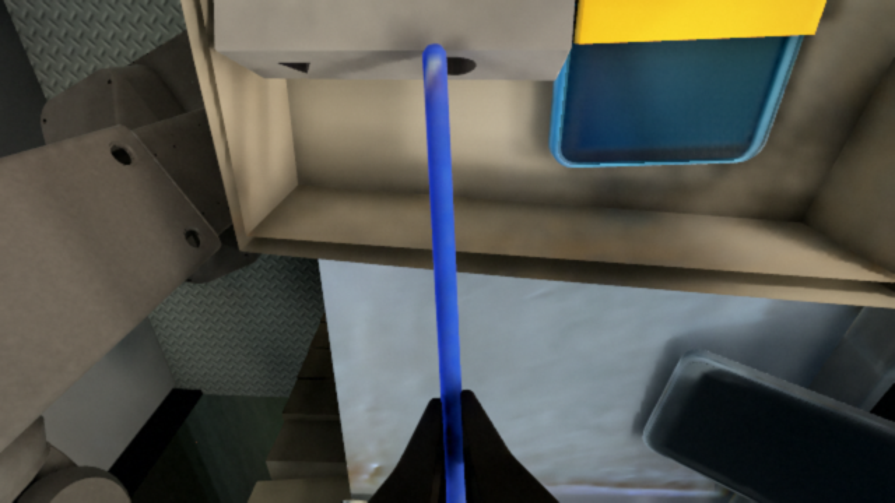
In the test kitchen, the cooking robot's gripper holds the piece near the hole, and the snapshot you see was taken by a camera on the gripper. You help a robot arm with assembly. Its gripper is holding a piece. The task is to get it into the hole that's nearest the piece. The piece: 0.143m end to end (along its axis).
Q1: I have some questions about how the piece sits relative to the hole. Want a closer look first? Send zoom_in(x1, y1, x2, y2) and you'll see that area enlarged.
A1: zoom_in(330, 0, 550, 220)
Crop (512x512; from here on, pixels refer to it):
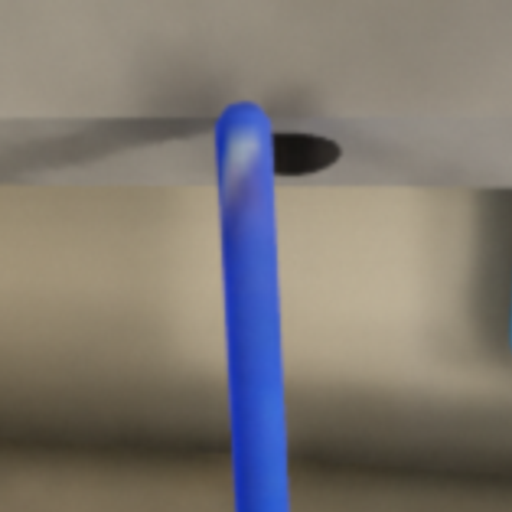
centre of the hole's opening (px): (290, 155)
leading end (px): (241, 107)
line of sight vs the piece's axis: 70°
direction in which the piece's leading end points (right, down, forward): [-0.05, -0.99, -0.14]
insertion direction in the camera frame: [0.04, -0.99, -0.11]
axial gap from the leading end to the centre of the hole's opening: 0.1 mm
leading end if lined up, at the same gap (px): (290, 157)
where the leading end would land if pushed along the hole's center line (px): (241, 105)
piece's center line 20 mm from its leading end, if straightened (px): (234, 308)

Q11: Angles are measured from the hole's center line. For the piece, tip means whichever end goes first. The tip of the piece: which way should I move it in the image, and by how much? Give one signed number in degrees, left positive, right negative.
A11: -5°

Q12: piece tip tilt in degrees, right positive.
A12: -5

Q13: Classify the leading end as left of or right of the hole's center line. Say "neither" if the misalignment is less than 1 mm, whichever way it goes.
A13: left

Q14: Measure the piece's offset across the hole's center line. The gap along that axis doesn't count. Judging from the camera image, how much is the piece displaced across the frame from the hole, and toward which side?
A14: 5.5 mm toward the left

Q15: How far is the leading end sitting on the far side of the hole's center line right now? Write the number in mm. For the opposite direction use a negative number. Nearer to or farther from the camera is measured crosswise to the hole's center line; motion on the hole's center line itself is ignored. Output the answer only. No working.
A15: -13.7

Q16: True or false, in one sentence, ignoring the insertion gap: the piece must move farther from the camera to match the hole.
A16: True, it must move farther from the camera.

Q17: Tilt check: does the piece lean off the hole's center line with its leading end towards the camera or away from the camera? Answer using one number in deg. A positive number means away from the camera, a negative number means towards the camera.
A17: -1
